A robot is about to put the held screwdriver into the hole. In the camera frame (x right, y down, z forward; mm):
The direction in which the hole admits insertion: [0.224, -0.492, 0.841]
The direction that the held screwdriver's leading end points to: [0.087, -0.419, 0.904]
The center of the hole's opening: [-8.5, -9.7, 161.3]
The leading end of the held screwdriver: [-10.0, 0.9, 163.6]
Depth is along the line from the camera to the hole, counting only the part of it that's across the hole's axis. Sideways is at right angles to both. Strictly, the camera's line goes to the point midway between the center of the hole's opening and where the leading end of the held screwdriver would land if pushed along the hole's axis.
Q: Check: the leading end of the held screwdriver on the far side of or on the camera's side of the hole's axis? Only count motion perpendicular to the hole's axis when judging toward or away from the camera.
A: Far side

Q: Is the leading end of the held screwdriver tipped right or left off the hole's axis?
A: Left

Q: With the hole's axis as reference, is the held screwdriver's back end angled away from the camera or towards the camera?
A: Towards
